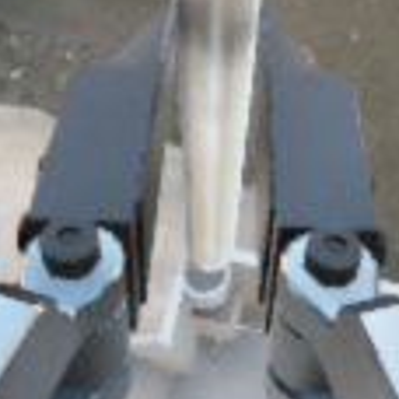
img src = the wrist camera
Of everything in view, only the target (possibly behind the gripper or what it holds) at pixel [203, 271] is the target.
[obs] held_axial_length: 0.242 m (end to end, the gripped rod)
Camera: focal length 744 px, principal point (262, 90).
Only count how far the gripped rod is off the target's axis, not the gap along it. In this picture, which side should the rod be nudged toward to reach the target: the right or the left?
It should be nudged toward the left.
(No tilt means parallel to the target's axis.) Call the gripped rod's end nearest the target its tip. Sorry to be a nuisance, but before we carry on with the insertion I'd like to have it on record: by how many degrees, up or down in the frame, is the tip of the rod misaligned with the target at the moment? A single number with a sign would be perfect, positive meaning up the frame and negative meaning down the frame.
-9°
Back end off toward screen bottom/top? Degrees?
Toward screen top, 9°
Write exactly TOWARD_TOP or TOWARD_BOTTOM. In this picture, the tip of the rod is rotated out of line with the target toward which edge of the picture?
TOWARD_BOTTOM
